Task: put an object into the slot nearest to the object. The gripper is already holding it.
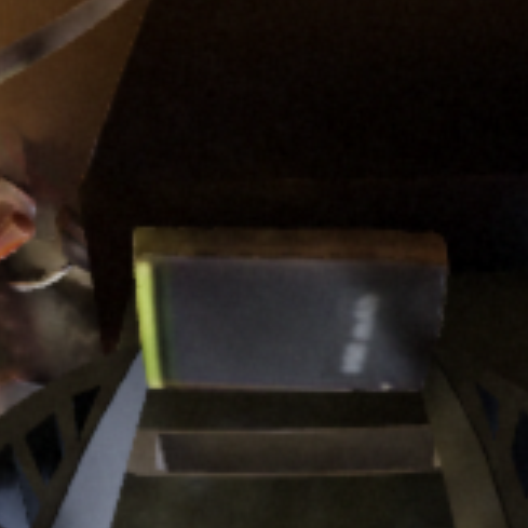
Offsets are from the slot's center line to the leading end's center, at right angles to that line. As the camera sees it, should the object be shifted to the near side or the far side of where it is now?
the near side

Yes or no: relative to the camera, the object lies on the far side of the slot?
Yes

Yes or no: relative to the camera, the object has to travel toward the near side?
Yes
